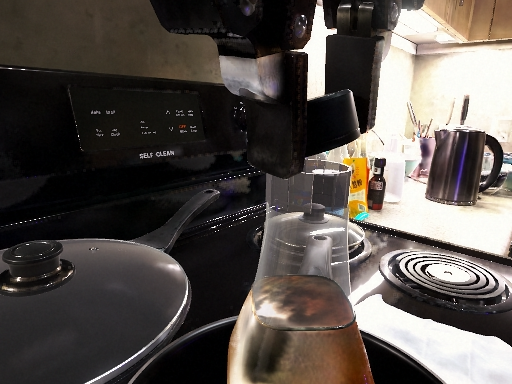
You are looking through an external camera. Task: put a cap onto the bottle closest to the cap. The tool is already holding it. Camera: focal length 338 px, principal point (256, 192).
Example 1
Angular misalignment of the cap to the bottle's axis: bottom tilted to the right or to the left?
right

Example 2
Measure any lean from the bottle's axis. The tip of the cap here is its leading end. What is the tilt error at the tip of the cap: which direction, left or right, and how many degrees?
Right, 16.6°

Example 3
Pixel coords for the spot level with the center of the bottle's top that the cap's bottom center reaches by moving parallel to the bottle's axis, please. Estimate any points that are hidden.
(309, 165)

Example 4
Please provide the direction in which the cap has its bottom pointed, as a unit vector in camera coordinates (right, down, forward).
[0.26, 0.94, 0.24]

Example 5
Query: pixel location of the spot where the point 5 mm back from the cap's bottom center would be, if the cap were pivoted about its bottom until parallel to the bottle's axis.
(311, 137)

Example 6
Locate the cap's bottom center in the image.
(310, 150)

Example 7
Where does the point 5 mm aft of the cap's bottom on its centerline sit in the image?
(307, 138)

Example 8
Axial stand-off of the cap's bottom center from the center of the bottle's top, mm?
6.2 mm

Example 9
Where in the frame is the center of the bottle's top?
(309, 165)

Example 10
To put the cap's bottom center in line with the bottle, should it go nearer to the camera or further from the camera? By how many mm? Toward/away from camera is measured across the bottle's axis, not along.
Can't tell exactly from this view: somewhere between 9.0 mm nearer and 2.0 mm further. A closer look or another angle would help.
